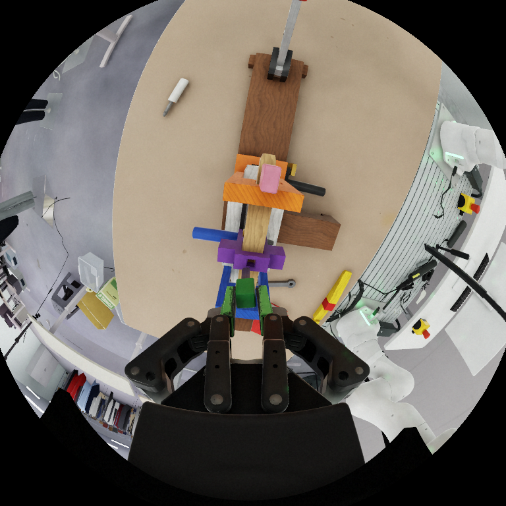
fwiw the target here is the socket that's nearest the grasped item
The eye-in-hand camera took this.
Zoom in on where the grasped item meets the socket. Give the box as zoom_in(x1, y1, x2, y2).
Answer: zoom_in(180, 230, 280, 330)
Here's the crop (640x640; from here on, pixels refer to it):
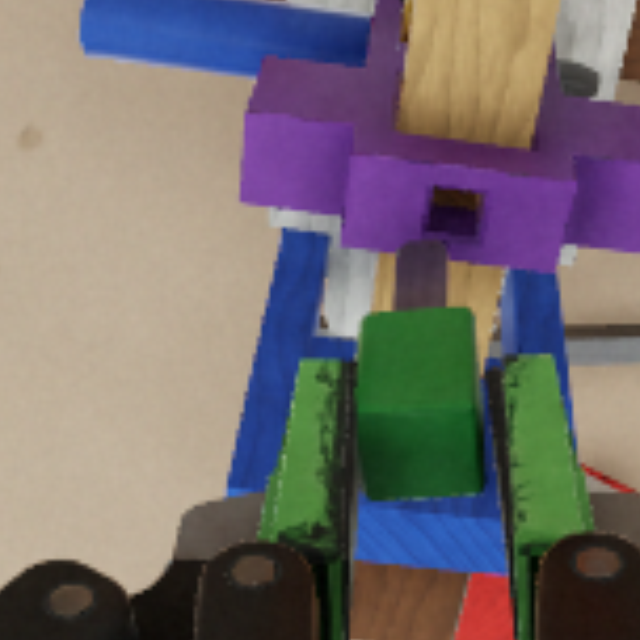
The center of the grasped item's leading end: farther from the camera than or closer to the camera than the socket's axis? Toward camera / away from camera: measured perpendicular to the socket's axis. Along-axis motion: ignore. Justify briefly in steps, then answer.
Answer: Leading end at (424, 253), socket at (456, 215)
Gap along the axis ≈ 1.1 mm
Pushed straight in, it lands at (424, 249)
Its miss has a component of 34.9 px farther from the camera
Scale that way ≈ 5.18 px/mm
Offset = 34.9 / 5.18 = 6.7 mm
Answer: Farther
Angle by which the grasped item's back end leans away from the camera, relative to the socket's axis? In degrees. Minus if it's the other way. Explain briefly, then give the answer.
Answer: If it were straight, the grasped item would be seen about 34° from end-on
It's seen about 30° from end-on
Its back end leans 34 - 30 = 4° closer to the camera, so its leading end points farther from the camera
Answer: -4
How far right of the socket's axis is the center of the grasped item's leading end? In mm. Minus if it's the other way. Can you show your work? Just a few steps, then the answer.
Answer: Leading end at (424, 253), socket at (456, 215)
Gap along the axis ≈ 1.1 mm
Pushed straight in, it lands at (424, 249)
Its miss has a component of 30.4 px left
Scale that way ≈ 6.21 px/mm
Offset = 30.4 / 6.21 = 4.9 mm
Answer: -4.9
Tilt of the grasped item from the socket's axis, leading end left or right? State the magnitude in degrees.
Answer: Left, 1°
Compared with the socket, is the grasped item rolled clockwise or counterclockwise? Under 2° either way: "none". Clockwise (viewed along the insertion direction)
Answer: Counterclockwise
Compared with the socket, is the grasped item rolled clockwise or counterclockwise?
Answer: Counterclockwise
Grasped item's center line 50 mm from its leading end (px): (419, 449)
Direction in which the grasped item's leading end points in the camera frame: [-0.02, -0.42, 0.91]
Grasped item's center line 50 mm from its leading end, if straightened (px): (414, 472)
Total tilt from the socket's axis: 5°
